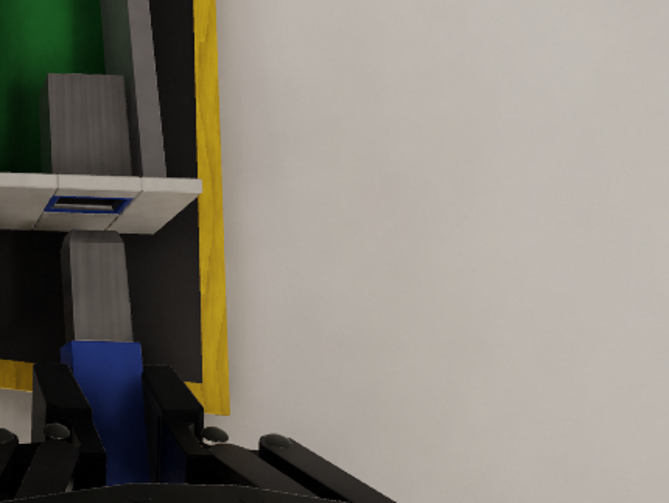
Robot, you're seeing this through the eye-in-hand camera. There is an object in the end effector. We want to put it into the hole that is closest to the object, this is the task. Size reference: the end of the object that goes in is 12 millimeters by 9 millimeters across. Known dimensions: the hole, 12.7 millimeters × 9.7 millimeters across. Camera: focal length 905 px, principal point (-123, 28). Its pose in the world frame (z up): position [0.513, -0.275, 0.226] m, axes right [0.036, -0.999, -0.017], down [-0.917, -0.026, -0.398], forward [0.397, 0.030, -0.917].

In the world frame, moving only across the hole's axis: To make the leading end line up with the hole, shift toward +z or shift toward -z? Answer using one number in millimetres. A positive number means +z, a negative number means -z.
+4
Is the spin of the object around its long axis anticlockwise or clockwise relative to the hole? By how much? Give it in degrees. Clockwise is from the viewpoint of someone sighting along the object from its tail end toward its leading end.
clockwise, 1.3°
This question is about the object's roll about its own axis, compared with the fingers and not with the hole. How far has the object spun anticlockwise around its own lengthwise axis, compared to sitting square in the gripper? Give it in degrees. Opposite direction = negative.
-0.6
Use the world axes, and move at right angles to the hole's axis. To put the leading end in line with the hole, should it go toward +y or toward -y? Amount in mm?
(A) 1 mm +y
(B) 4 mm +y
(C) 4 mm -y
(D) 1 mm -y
A
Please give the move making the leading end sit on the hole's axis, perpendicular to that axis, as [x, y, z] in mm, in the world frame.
[0.1, 1.1, 4.0]
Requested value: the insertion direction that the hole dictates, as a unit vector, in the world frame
[1.00, 0.00, -0.04]
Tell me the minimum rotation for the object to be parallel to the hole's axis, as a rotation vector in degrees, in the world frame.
[0, -1, -1]
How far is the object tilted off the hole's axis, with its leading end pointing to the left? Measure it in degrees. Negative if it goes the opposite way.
+0.6
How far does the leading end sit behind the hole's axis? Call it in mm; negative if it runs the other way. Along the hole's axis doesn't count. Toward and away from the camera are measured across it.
+4
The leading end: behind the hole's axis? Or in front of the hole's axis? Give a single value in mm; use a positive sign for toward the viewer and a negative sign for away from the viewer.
-4
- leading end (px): (90, 233)
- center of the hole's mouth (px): (87, 205)
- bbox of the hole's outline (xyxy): [52, 198, 124, 212]
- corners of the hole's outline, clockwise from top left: (60, 198), (124, 200), (113, 212), (52, 210)
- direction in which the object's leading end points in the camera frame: [0.03, -0.90, 0.44]
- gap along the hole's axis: 5 mm
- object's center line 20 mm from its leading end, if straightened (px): (96, 329)
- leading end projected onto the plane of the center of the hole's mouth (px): (89, 210)
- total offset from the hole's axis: 4 mm
